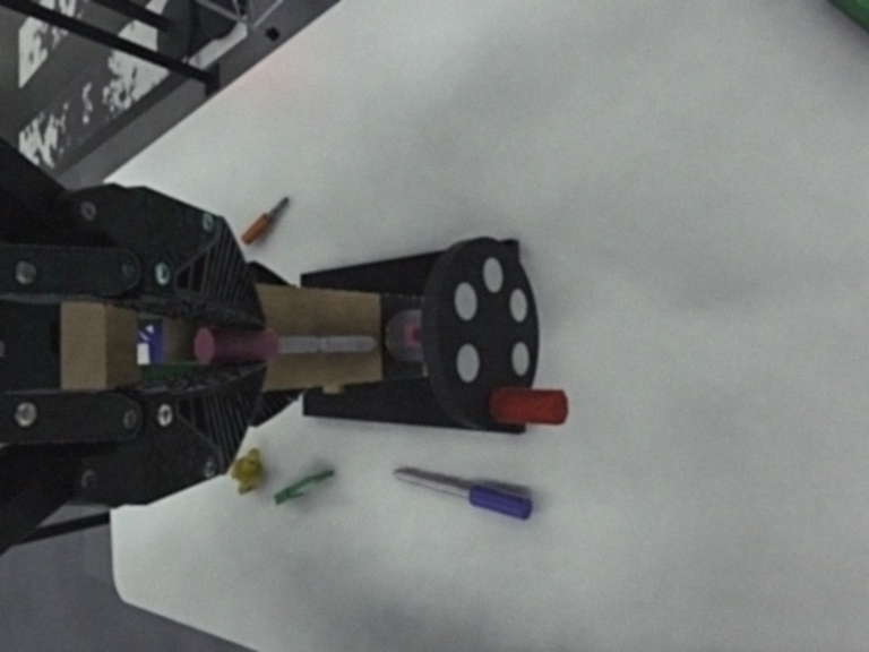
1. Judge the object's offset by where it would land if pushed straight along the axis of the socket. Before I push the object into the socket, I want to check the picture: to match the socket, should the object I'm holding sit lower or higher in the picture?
higher
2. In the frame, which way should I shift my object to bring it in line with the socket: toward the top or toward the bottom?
top
